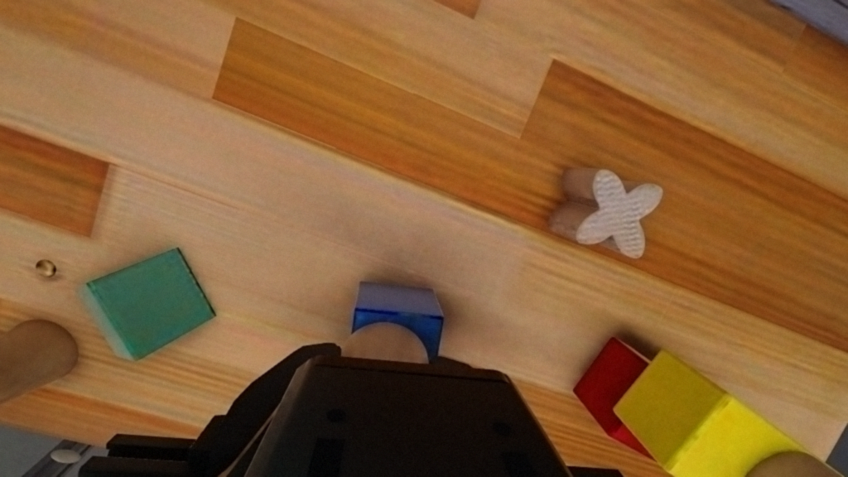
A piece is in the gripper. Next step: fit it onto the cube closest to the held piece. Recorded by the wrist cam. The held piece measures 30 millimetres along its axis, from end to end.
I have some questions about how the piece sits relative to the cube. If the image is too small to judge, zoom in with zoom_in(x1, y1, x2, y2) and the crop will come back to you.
zoom_in(250, 257, 470, 477)
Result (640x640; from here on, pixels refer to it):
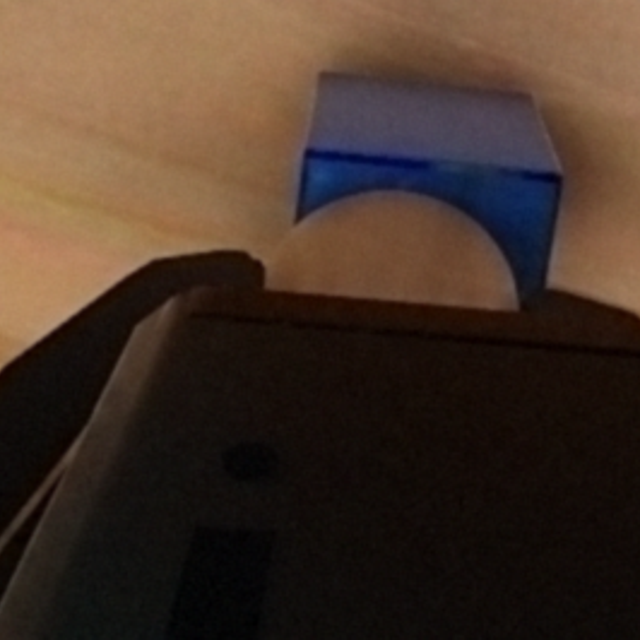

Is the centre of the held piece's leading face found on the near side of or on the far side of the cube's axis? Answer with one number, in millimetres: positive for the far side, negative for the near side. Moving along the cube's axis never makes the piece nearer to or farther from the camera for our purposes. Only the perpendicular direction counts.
+2.3

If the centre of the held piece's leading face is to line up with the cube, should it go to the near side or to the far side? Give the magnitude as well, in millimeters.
near side, 2.3 mm

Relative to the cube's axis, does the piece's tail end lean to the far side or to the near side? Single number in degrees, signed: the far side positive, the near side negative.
-1

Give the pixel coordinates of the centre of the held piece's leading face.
(386, 311)

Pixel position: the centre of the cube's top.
(417, 288)

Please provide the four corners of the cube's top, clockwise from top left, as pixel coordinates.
(300, 147), (566, 173), (526, 420), (270, 401)

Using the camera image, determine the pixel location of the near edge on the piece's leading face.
(384, 187)

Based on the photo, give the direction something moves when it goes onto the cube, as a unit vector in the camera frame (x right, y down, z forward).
[-0.09, -0.20, 0.98]

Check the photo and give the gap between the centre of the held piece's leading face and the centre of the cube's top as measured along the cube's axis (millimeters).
0.5 mm

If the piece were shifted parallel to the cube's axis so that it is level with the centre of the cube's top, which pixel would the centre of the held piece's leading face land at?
(386, 308)
